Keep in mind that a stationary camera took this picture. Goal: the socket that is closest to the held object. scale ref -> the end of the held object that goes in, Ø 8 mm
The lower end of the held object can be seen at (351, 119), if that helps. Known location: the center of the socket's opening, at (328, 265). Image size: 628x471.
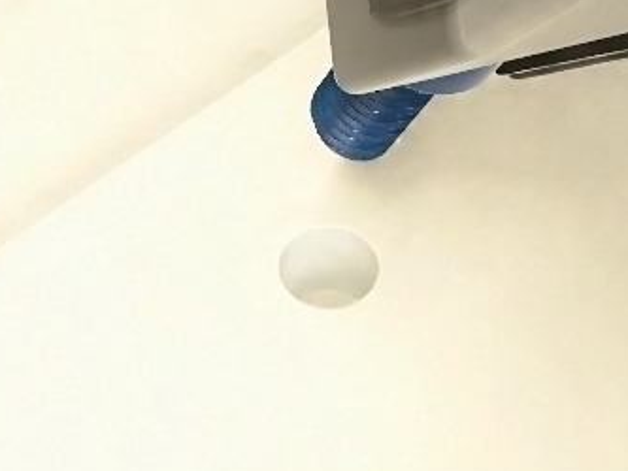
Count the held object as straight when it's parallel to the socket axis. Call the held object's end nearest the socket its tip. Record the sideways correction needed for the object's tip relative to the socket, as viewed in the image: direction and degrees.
Right, 19°
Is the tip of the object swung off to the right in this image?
No.
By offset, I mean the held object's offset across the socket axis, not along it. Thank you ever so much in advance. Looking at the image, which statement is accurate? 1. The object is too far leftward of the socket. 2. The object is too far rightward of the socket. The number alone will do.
2
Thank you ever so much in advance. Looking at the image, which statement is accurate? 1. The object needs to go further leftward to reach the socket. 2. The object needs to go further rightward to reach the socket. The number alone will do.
1
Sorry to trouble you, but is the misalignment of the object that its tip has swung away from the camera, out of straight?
Yes
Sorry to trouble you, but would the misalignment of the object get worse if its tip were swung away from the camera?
Yes
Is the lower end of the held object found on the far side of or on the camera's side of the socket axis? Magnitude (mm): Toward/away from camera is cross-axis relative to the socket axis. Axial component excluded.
Far side, 3 mm
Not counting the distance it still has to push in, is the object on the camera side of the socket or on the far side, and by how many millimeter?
On the far side, 3 mm.
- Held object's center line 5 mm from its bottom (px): (372, 93)
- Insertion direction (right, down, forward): [0.05, 0.55, 0.83]
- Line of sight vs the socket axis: 34°
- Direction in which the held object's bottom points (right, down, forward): [-0.26, 0.35, 0.90]
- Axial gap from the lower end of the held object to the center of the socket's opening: 18 mm
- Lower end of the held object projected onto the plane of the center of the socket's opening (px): (347, 238)
